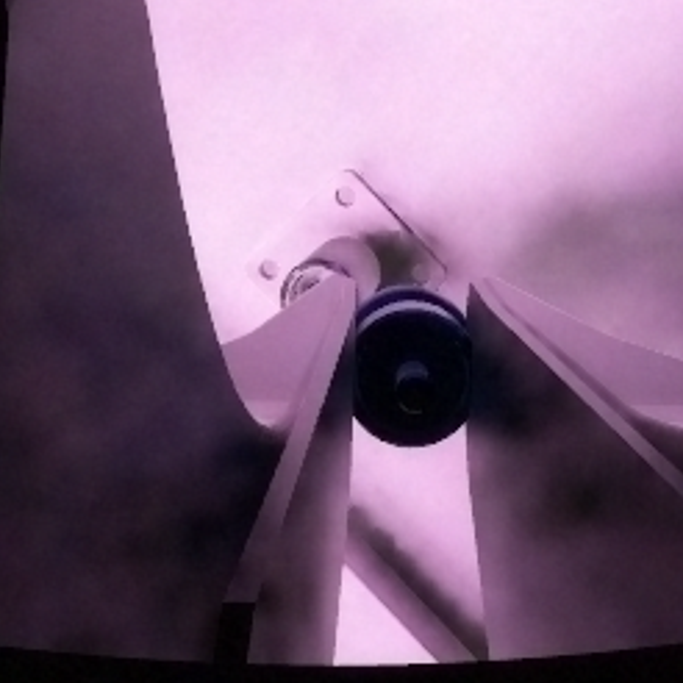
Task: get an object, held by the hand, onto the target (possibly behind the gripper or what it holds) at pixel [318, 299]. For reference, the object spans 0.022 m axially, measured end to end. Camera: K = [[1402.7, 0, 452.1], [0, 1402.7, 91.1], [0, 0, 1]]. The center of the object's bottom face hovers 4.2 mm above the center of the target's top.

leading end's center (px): (406, 352)
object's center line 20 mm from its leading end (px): (415, 390)
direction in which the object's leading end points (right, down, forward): [-0.07, 0.02, 1.00]
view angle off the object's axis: 10°
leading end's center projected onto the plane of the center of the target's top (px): (412, 342)
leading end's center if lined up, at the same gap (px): (310, 308)
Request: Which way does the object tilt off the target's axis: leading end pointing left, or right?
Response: left
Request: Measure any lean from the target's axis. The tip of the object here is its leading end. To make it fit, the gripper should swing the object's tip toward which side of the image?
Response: Right
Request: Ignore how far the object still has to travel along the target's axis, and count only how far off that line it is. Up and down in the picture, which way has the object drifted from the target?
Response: Down
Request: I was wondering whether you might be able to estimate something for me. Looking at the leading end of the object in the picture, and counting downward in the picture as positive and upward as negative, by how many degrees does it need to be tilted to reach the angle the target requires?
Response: -5°
